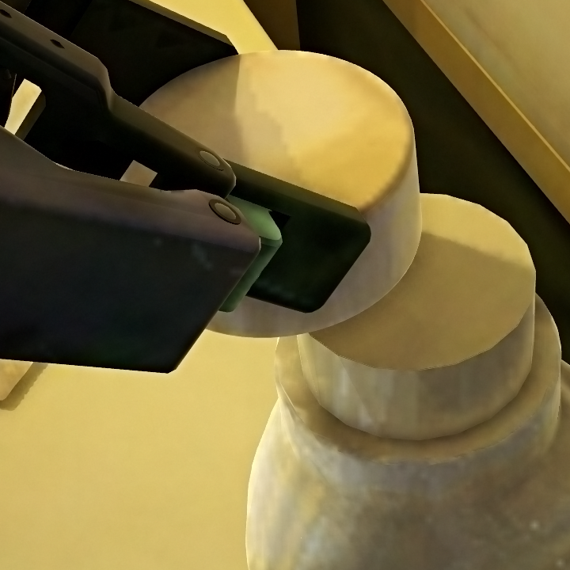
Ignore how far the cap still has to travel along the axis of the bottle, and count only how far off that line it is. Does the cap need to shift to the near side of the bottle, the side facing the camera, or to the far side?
far
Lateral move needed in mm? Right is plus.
28 mm
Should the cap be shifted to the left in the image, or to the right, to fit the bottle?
It should be shifted to the right.
